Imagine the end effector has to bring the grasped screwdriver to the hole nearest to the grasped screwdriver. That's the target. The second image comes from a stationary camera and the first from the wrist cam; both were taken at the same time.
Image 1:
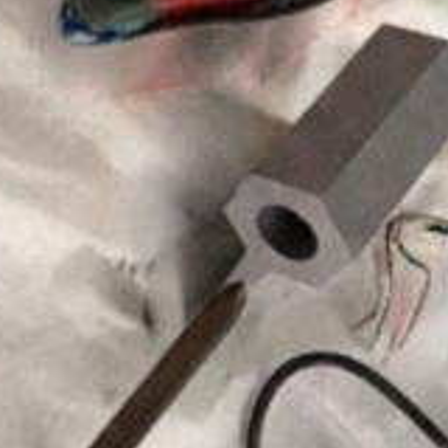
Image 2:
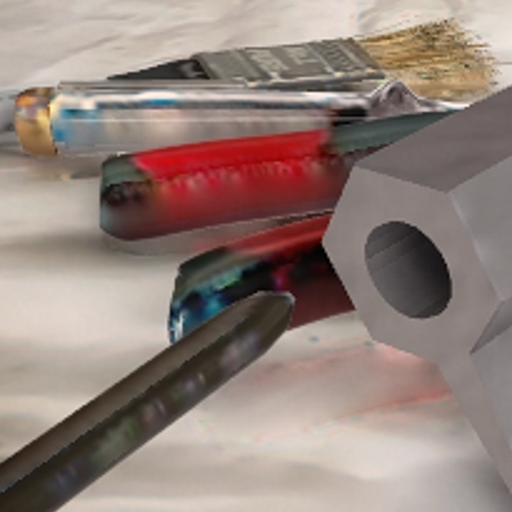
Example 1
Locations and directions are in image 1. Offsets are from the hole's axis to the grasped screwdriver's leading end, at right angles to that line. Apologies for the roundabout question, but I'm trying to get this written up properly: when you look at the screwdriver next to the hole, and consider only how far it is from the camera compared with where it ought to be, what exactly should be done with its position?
Move it farther from the camera
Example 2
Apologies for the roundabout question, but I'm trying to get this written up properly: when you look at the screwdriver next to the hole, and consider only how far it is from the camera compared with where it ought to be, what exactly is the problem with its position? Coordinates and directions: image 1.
It's too close to the camera
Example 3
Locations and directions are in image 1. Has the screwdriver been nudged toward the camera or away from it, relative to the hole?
Toward it
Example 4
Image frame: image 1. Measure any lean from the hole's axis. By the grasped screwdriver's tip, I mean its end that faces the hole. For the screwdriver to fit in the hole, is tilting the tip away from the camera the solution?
Yes
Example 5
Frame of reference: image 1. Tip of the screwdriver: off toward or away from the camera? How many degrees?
Toward, 4°
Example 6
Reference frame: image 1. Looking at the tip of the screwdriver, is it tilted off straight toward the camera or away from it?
Toward
